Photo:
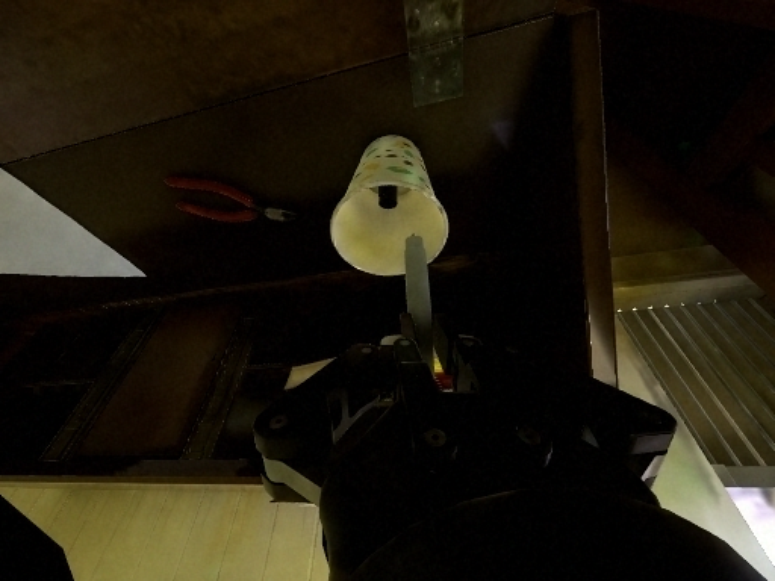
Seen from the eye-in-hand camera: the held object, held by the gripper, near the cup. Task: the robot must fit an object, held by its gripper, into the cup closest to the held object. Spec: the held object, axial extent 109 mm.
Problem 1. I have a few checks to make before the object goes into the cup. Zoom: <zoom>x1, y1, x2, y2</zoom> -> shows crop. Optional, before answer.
<zoom>240, 100, 520, 380</zoom>
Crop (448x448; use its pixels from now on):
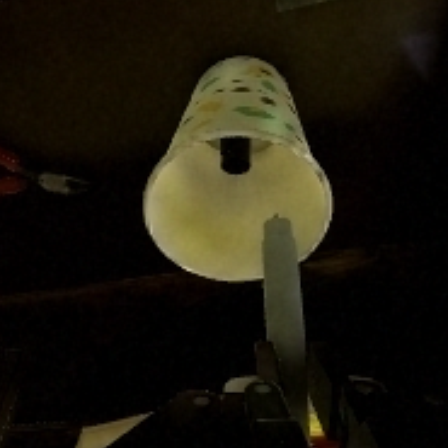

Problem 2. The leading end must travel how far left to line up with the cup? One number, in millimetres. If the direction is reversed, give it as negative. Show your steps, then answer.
Leading end at (276, 214), cup at (237, 218)
Gap along the axis ≈ 0.1 mm
Pushed straight in, it lands at (276, 214)
Its miss has a component of 38.6 px right
Scale that way ≈ 2.12 px/mm
Offset = 38.6 / 2.12 = 18.2 mm
Answer: 18.2

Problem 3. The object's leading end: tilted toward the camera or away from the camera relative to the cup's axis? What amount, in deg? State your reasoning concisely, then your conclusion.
Leading end at (276, 214)
50 mm back along its center line: (283, 312)
If it were straight, that would be at (281, 296)
The difference has a component of 19.1 px away from the camera
At about 1.54 px/mm, that's 19.1 / 1.54 = 12.4 mm
Its back end leans asin(12.4 / 50) = 14° that way, so its leading end points toward the camera
Answer: toward, 14 degrees

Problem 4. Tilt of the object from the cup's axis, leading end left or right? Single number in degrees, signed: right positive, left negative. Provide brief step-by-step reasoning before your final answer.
Leading end at (276, 214)
50 mm back along its center line: (283, 312)
If it were straight, that would be at (281, 296)
The difference has a component of 2.5 px right
At about 2.46 px/mm, that's 2.5 / 2.46 = 1.0 mm
Its back end leans asin(1.0 / 50) = 1° that way, so its leading end points left
Answer: -1

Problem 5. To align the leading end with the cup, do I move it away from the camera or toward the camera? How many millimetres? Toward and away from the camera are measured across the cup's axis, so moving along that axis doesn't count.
away, 1.9 mm

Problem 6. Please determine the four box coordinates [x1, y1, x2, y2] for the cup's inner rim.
[149, 137, 326, 277]

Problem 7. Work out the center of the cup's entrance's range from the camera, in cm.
20.6 cm

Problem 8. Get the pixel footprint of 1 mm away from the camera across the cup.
1.7

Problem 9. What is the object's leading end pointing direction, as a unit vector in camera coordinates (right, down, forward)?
[-0.02, -0.91, 0.41]

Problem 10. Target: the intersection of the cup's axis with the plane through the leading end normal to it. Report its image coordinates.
(237, 219)
